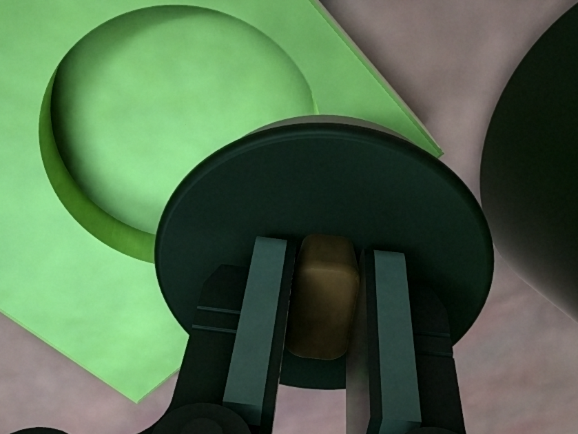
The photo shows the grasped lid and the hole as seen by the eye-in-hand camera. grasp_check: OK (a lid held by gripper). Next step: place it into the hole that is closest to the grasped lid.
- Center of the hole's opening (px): (184, 148)
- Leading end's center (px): (325, 232)
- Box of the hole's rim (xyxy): [39, 5, 321, 267]
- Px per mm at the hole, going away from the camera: 4.2
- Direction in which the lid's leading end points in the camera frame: [0.04, -0.63, 0.77]
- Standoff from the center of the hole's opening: 33 mm
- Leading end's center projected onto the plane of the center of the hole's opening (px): (305, 164)
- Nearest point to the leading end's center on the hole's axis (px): (180, 216)

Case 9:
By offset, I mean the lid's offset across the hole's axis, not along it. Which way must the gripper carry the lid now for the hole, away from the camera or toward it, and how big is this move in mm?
Toward the camera, 7 mm.

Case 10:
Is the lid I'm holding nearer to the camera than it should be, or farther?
It's farther than it should be.

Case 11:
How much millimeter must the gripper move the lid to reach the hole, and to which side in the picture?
27 mm to the left

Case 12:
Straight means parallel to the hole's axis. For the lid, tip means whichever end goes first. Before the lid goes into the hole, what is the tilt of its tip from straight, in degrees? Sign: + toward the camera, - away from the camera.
+7°

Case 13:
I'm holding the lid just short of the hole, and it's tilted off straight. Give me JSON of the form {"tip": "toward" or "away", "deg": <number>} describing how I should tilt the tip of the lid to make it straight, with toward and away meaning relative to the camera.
{"tip": "away", "deg": 7}

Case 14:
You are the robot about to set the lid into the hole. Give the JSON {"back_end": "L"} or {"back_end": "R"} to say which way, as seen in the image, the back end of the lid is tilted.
{"back_end": "L"}

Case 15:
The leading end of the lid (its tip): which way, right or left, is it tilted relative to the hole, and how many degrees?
Right, 10°
